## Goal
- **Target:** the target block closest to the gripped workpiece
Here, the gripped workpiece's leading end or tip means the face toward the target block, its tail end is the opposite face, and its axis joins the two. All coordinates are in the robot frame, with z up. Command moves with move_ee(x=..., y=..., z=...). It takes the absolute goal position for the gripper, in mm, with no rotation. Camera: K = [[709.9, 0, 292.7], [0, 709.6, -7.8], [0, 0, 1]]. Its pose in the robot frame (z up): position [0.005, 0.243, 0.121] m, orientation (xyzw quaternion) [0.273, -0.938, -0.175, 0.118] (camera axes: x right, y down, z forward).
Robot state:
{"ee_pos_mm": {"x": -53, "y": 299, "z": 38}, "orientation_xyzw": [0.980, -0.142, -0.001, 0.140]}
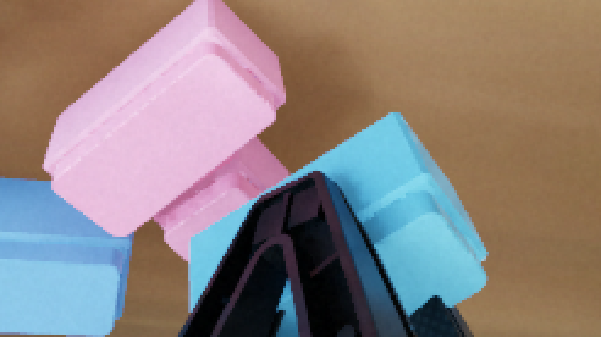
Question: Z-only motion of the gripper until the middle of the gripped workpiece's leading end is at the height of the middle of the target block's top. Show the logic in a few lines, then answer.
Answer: Now at {"x": -53, "y": 299, "z": 38}
Move by {"x": 0, "y": 0, "z": -10}
x: -53 + 0 = -53
y: 299 + 0 = 299
z: 38 - 10 = 28
Final answer: move_ee(x=-53, y=299, z=28)
